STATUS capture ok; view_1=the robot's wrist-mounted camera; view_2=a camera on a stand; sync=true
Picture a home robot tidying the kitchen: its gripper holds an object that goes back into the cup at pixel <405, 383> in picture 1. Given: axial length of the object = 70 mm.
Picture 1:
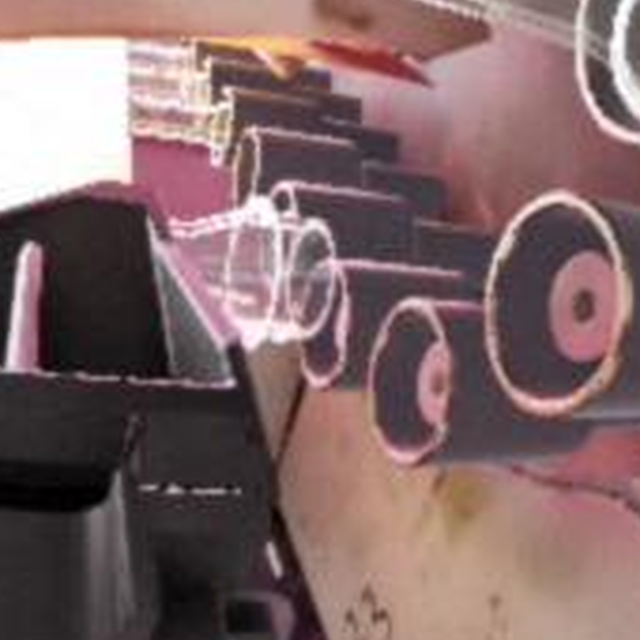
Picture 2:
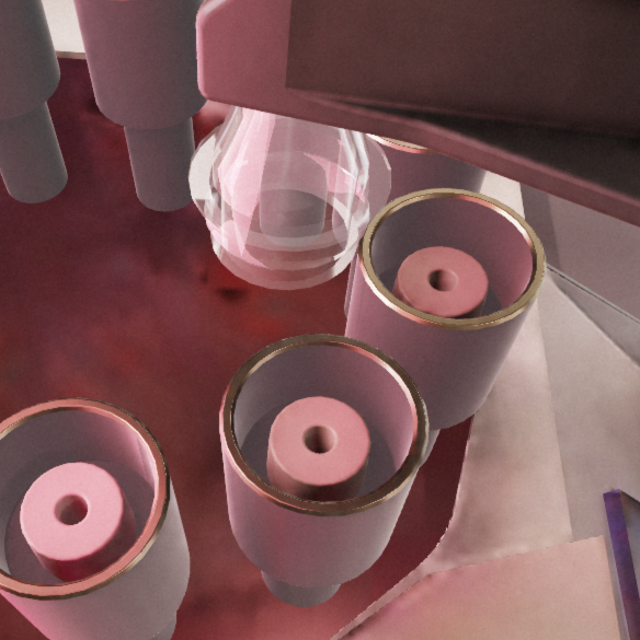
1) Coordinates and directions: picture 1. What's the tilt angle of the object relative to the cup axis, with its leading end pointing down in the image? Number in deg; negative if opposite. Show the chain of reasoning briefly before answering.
Leading end at (308, 279)
20 mm back along its center line: (217, 269)
If it were straight, that would be at (215, 270)
The difference has a component of 0.7 px up in the image
At about 4.97 px/mm, that's 0.7 / 4.97 = 0.1 mm
Its rear end leans asin(0.1 / 20) = 0° that way
Answer: 0
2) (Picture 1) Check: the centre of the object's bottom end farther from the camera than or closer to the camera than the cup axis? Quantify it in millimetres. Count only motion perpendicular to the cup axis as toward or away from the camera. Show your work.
Picture 1: leading end at (308, 279), cup at (405, 383)
Picture 2: leading end at (284, 233), cup at (322, 417)
Let g be the gap along the axis, d the offset away from picture 1's camera, and s the offset downward in picture 1
s ≈ -21.4 mm
In picture 1 it looks 20.8 mm out along the axis: 0.87 g + 0.48 d + 0.04 s = 20.8
In picture 2 it looks 30.2 mm out along the axis: 0.48 g - 0.6 d - 0.64 s = 30.2
Solving: g = 27.8 mm, d = -5.3 mm
Answer: closer, 5.3 mm
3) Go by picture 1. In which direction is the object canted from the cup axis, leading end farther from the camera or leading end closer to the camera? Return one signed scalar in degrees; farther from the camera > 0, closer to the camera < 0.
+3
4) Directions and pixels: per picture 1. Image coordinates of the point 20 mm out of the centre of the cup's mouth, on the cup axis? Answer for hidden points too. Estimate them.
(325, 380)
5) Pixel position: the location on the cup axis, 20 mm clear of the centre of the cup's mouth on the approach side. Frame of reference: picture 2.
(330, 359)
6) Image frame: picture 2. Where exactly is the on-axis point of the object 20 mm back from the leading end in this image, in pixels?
(292, 138)
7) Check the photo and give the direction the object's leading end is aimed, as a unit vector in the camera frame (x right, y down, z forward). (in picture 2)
[0.03, 0.53, 0.85]
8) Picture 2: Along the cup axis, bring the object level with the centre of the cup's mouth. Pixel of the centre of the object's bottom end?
(281, 327)
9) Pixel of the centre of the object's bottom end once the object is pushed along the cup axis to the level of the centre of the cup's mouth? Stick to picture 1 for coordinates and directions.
(423, 289)
